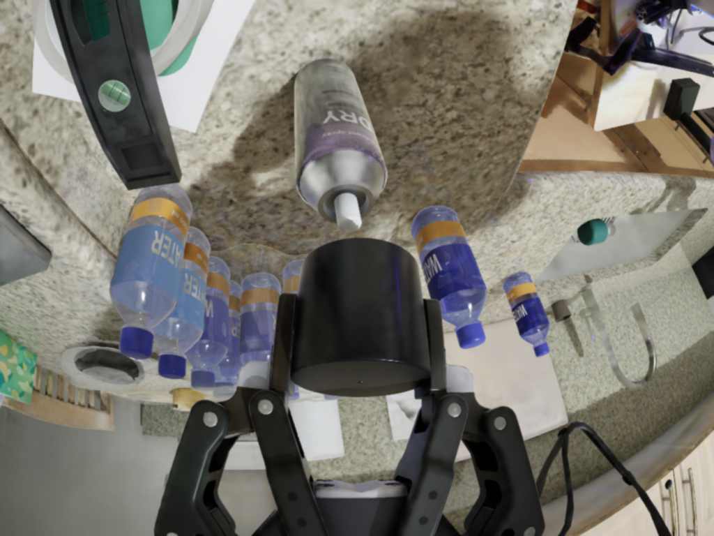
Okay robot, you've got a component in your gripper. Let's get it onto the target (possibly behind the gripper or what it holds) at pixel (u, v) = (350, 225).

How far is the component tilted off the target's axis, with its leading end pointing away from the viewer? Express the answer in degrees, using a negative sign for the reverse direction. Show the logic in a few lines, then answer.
If it were straight, the component would be seen about 61° from end-on
It's seen about 56° from end-on
Its rear end leans 61 - 56 = 5° toward the viewer, so its leading end points away from the viewer
Final answer: 5

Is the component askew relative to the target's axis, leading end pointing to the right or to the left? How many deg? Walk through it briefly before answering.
Leading end at (359, 276)
30 mm back along its center line: (360, 340)
If it were straight, that would be at (371, 342)
The difference has a component of 10.7 px to the left
At about 2.58 px/mm, that's 10.7 / 2.58 = 4.1 mm
Its rear end leans asin(4.1 / 30) = 8° that way, so its leading end points to the right
Final answer: right, 8°
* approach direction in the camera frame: [-0.15, -0.85, 0.51]
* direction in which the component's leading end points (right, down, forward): [0.00, -0.81, 0.58]
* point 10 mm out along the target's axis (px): (352, 242)
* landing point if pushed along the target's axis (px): (350, 222)
